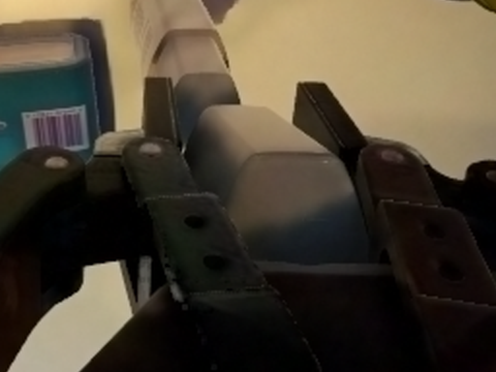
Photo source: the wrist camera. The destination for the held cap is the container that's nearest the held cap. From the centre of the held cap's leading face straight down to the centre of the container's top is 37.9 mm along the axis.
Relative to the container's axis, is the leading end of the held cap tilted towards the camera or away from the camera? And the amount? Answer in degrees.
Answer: Away, 19°
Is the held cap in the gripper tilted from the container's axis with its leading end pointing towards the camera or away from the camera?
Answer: Away
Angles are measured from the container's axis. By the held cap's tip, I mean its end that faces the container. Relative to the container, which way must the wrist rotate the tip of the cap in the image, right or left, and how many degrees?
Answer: Right, 5 degrees
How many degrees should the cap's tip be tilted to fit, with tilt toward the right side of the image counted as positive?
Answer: 5°
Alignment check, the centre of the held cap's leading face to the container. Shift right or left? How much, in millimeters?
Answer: Left, 2.9 mm
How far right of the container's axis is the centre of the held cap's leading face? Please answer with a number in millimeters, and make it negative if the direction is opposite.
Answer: +2.9
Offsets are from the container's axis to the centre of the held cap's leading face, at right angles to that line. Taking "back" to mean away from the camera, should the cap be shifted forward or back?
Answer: back
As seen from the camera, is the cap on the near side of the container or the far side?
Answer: near
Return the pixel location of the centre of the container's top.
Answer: (201, 131)
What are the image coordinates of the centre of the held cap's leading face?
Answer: (234, 198)
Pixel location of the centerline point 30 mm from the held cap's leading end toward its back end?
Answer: (268, 250)
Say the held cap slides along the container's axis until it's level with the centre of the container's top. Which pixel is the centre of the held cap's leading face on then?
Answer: (206, 116)
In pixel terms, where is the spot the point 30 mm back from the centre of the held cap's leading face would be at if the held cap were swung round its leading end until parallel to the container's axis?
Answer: (268, 296)
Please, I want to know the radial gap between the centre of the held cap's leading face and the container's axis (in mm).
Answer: 5.6 mm
